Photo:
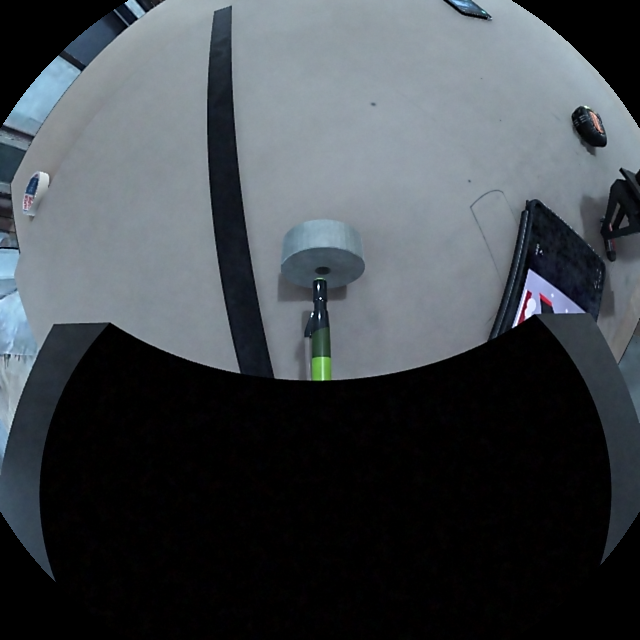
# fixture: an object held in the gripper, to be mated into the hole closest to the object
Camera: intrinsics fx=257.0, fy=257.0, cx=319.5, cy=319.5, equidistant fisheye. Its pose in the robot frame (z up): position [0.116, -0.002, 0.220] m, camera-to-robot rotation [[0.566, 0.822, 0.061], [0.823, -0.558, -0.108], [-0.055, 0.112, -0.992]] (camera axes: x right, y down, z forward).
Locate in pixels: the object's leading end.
[319, 279]
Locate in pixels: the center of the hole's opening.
[323, 270]
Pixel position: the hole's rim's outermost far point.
[323, 274]
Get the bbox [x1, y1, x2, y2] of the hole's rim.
[314, 266, 331, 274]
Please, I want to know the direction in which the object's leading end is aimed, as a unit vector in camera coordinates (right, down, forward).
[-0.02, -0.95, 0.32]
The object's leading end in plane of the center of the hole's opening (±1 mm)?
no
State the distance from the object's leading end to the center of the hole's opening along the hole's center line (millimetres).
6.9
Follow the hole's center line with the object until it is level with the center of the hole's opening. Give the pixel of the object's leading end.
[319, 270]
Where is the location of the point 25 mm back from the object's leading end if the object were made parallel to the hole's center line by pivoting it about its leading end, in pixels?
[320, 315]
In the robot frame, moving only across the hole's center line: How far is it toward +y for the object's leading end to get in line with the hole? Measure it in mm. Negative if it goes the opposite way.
1.9
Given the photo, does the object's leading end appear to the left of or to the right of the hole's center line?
left
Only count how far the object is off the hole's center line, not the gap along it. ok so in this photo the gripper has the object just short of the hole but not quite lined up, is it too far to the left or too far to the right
too far to the left
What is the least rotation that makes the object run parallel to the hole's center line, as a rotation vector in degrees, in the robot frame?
[0, 0, 0]
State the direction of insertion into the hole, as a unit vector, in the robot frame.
[-0.77, 0.48, -0.42]
